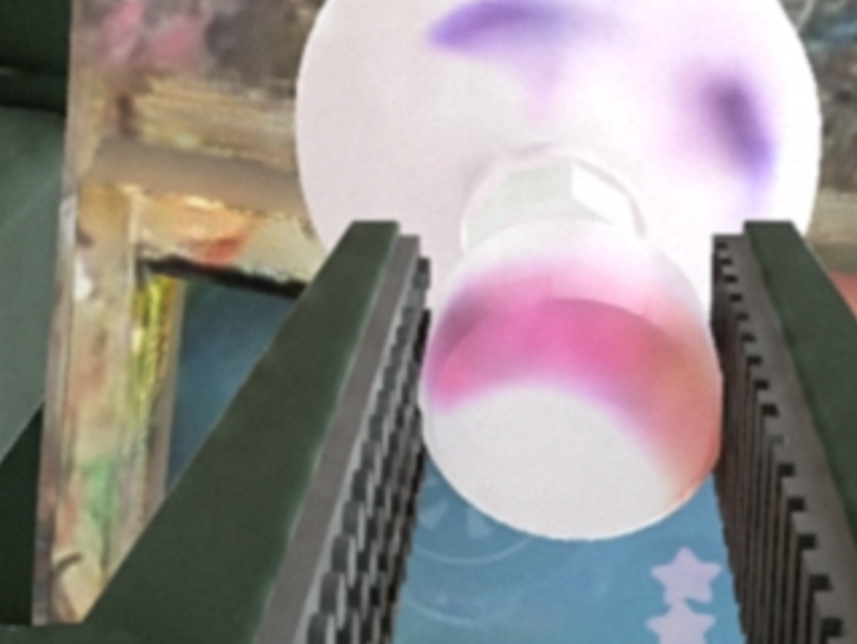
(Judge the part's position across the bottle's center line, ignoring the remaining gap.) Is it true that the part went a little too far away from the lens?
No

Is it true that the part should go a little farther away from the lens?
Yes

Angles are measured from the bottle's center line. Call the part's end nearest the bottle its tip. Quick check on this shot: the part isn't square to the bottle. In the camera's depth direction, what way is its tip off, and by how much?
Away from the camera, 2°

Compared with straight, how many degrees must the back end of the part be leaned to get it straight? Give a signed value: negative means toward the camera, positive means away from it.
+2°

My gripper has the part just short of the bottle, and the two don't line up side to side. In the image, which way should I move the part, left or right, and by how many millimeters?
Left, 2.2 mm

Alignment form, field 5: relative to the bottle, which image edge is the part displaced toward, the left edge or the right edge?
Right edge
